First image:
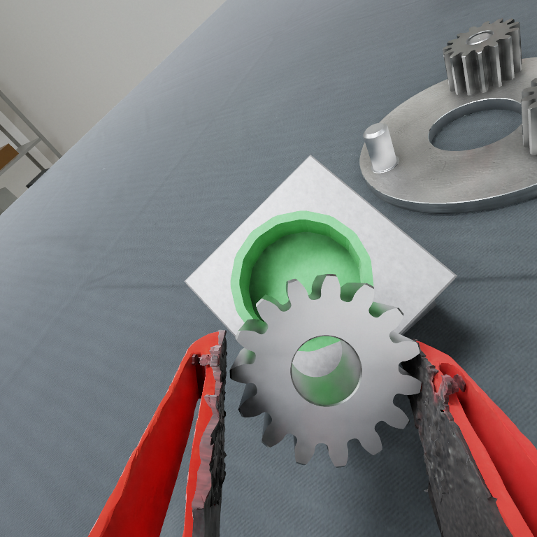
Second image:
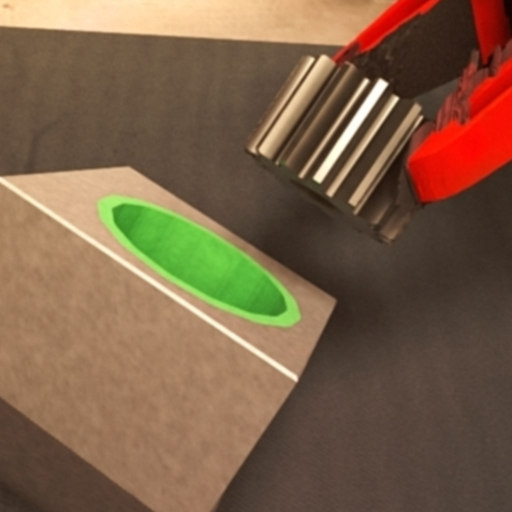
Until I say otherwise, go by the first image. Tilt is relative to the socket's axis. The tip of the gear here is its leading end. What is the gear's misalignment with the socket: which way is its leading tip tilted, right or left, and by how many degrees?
Left, 9 degrees
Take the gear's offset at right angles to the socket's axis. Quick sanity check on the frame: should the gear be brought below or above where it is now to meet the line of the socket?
Above
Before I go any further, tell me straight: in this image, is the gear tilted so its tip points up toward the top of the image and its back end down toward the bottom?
Yes
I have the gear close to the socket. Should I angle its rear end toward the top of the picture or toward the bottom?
Top
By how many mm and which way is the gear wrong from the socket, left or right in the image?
6 mm right
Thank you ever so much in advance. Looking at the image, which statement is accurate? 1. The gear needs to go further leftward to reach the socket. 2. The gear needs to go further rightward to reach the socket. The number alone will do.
1
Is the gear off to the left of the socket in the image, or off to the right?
It's off to the right.
